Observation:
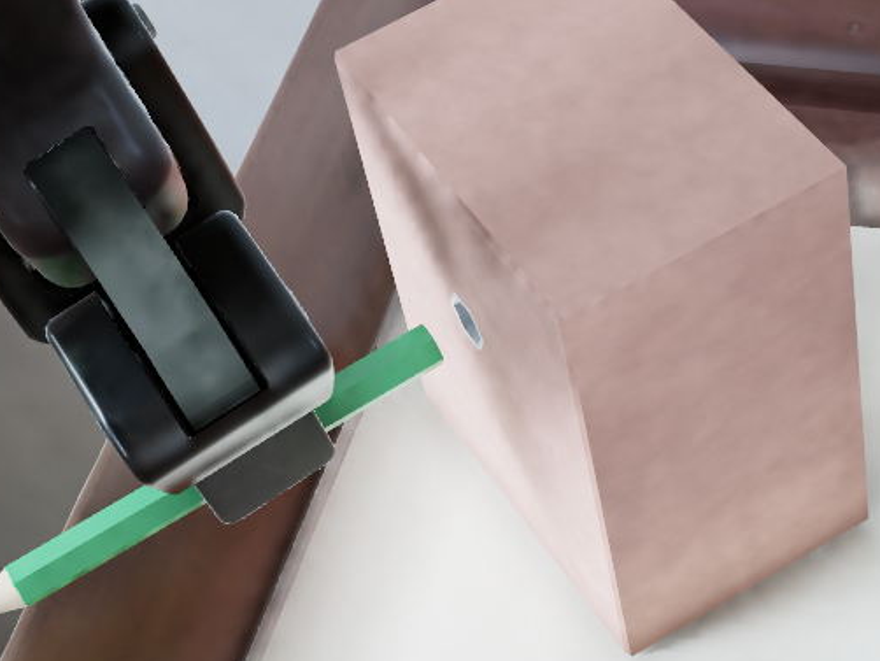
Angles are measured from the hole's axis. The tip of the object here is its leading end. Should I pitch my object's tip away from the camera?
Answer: Yes.

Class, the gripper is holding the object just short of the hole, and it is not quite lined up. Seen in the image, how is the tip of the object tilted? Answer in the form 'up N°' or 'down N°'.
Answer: up 2°

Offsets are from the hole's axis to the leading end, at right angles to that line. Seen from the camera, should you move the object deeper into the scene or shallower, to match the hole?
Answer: Shallower
